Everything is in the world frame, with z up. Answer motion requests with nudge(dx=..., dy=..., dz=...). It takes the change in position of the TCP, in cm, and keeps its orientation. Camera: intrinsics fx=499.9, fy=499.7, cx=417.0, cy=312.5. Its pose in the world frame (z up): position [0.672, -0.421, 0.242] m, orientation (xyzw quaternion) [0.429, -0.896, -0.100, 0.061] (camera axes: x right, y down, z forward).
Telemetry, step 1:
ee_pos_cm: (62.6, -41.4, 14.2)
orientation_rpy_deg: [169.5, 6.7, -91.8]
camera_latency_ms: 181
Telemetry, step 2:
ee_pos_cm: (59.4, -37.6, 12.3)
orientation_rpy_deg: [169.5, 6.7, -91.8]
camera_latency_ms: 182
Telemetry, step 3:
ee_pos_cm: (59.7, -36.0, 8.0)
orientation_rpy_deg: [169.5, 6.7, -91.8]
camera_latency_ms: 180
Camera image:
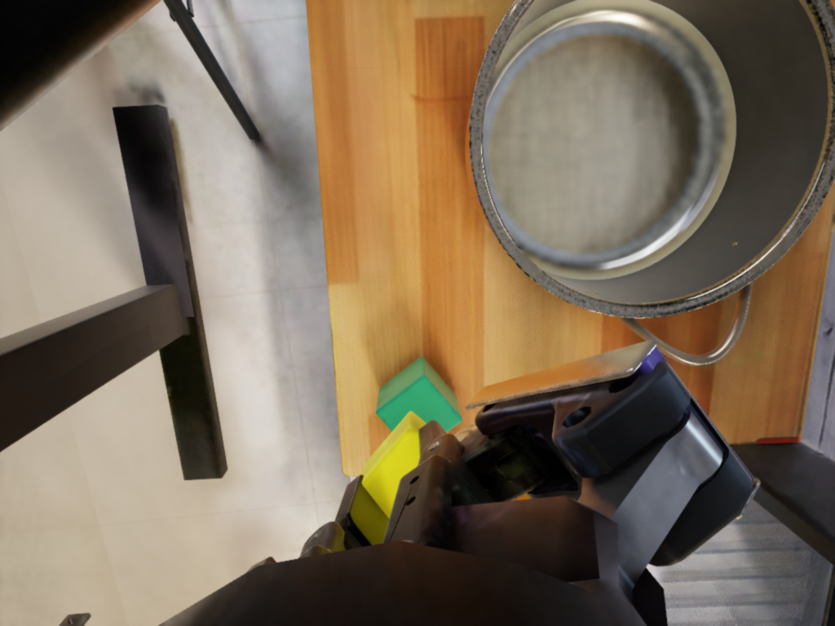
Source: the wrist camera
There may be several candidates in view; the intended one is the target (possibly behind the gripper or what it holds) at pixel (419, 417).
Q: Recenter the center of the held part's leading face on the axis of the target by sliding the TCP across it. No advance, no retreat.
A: nudge(dx=0.1, dy=-0.4, dz=0.0)
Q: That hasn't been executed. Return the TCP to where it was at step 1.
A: nudge(dx=2.9, dy=-5.4, dz=6.2)
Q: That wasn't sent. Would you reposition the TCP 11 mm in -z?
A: nudge(dx=0.0, dy=0.0, dz=-1.1)
